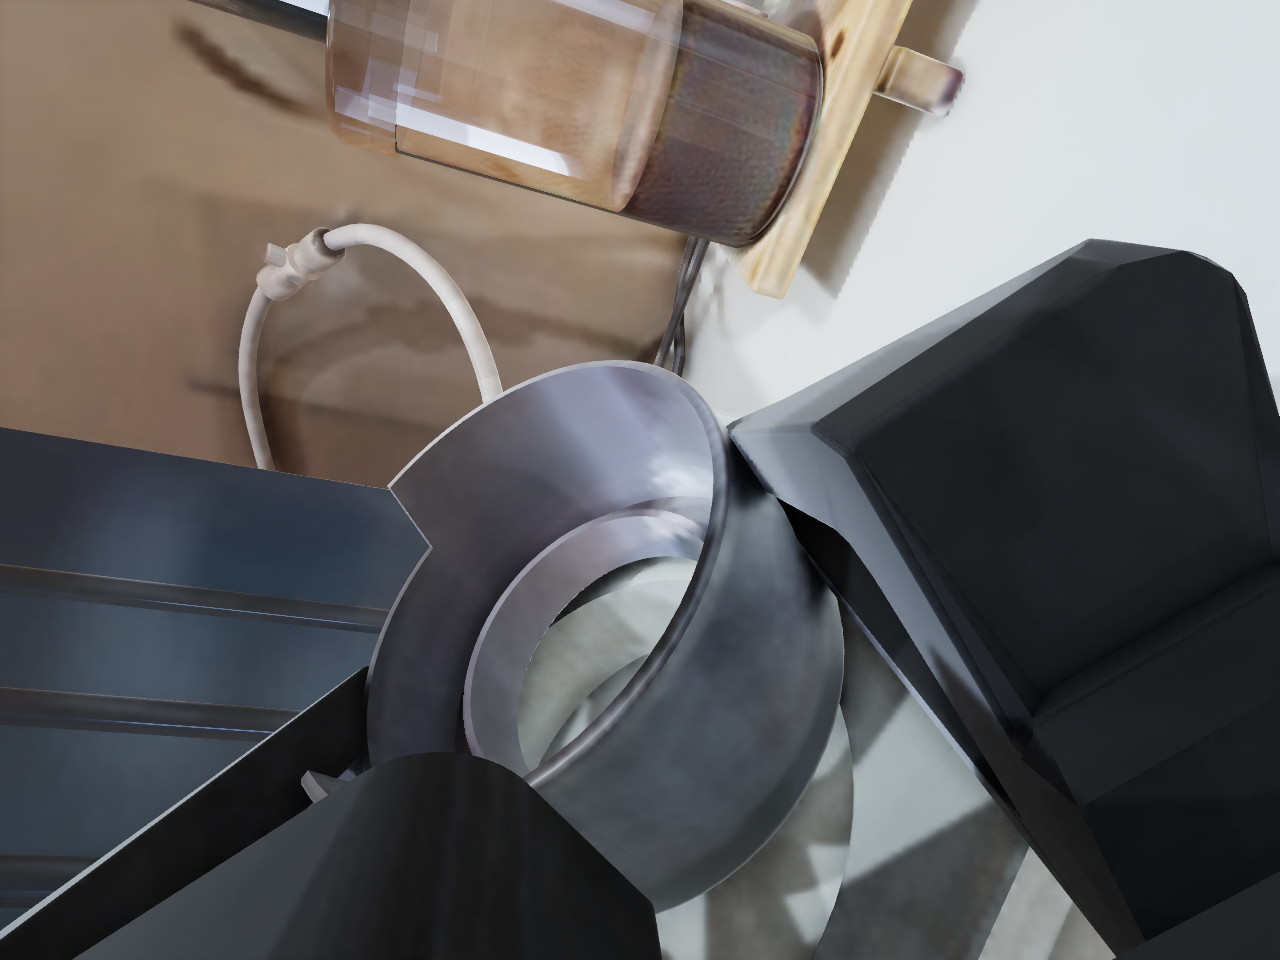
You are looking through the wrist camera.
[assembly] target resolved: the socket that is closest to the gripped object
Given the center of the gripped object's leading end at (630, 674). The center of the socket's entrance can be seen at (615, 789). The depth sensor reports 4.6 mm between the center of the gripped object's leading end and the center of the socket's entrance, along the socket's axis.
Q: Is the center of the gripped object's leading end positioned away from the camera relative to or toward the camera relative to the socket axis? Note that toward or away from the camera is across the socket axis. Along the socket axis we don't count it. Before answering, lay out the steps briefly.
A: Leading end at (630, 674), socket at (615, 789)
Gap along the axis ≈ 4.6 mm
Pushed straight in, it lands at (644, 686)
Its miss has a component of 33.3 px away from the camera
Scale that way ≈ 5.01 px/mm
Offset = 33.3 / 5.01 = 6.6 mm
Final answer: Away
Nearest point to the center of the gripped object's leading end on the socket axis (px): (599, 779)
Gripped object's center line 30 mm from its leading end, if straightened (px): (519, 580)
